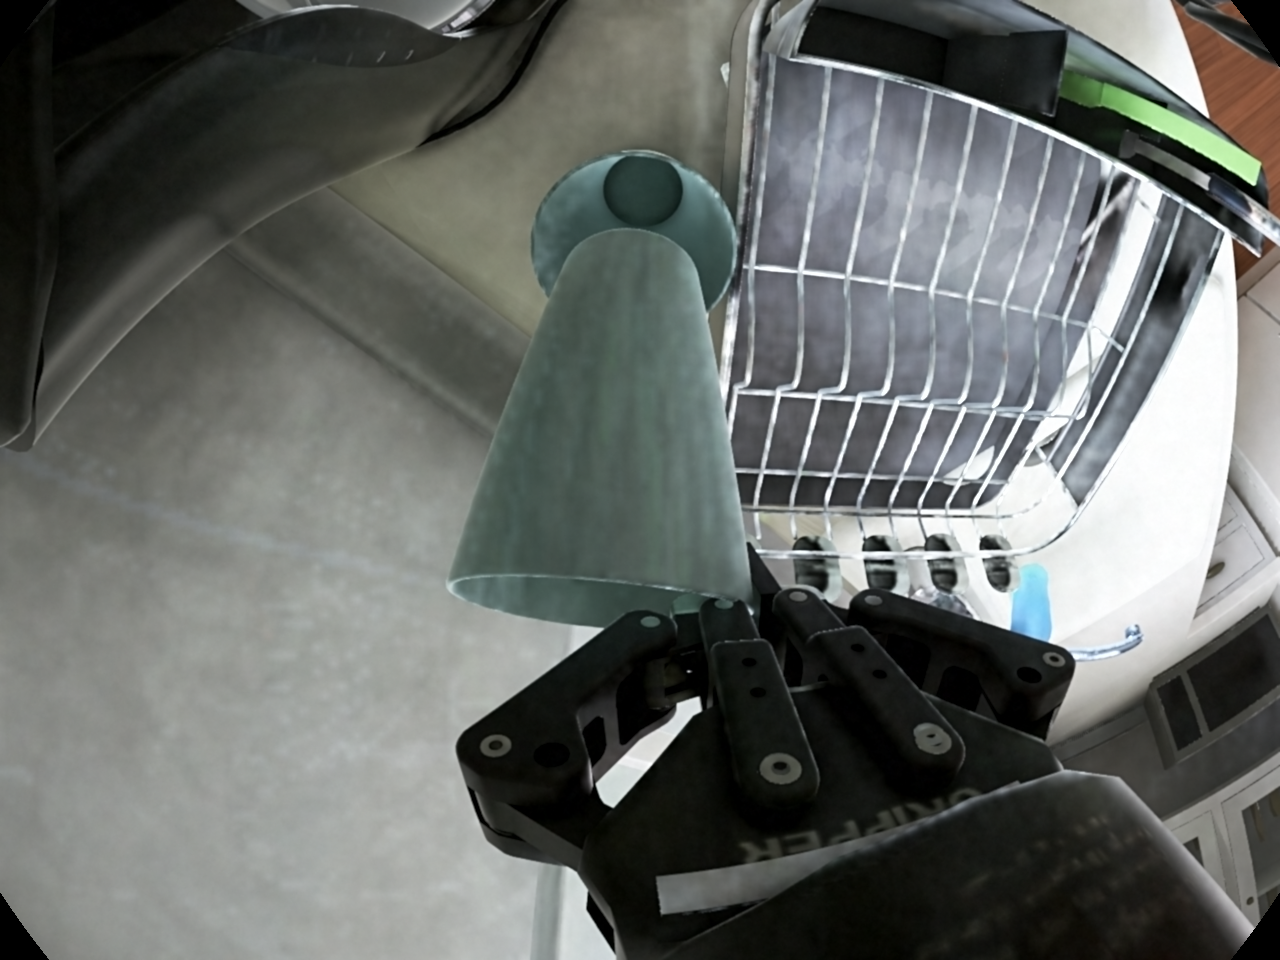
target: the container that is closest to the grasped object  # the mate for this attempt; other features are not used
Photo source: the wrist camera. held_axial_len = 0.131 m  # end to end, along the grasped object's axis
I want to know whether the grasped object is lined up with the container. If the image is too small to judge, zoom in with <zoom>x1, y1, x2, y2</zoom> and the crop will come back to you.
<zoom>390, 70, 1100, 780</zoom>
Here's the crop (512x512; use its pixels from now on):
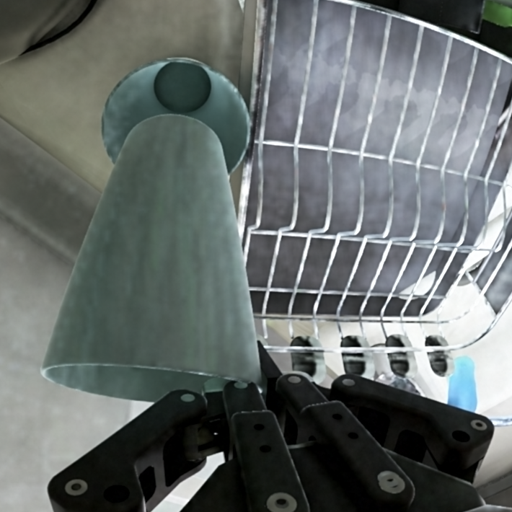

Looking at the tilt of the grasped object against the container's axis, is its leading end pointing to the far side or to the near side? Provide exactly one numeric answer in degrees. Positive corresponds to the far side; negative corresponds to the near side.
-23

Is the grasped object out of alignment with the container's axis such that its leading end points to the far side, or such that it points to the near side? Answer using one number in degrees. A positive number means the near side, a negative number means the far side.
+23

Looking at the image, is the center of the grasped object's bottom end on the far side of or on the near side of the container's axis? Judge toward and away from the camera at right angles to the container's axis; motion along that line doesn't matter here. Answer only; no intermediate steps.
far side

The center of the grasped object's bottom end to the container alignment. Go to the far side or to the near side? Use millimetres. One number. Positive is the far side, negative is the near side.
-4.3

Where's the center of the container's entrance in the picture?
(174, 131)

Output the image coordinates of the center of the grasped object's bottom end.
(173, 147)

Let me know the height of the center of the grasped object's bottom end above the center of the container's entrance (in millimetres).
15.6 mm

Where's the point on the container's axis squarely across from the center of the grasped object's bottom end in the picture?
(173, 140)

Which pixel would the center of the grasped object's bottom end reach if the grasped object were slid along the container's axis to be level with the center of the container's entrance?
(175, 138)
